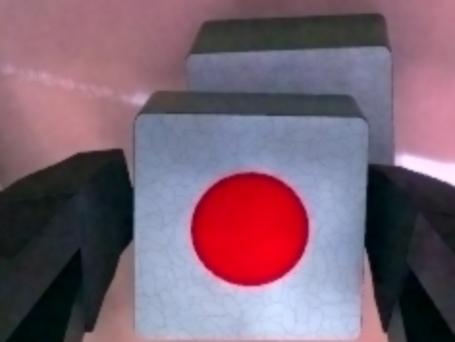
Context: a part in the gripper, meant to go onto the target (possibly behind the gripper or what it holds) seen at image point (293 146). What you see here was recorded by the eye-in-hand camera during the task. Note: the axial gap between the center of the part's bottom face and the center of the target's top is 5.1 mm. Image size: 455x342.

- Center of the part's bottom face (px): (251, 193)
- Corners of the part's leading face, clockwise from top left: (148, 89), (356, 93), (349, 293), (148, 291)
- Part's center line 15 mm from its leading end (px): (250, 218)
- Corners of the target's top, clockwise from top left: (181, 53), (392, 44), (397, 234), (201, 240)
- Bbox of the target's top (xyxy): [181, 44, 397, 240]
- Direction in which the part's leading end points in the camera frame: [-0.05, -0.15, 0.99]
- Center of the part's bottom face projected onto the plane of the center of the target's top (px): (253, 181)
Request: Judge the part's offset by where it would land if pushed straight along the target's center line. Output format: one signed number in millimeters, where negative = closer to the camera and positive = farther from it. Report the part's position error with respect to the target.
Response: 8.0
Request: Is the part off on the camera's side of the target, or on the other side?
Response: the other side
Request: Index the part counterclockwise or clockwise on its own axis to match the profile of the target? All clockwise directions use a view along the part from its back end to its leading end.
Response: Counterclockwise
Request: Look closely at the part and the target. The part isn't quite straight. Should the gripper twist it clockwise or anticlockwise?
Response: anticlockwise
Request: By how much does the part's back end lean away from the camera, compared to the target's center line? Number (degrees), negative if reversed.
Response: -12
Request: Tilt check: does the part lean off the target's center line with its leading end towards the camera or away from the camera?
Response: Away
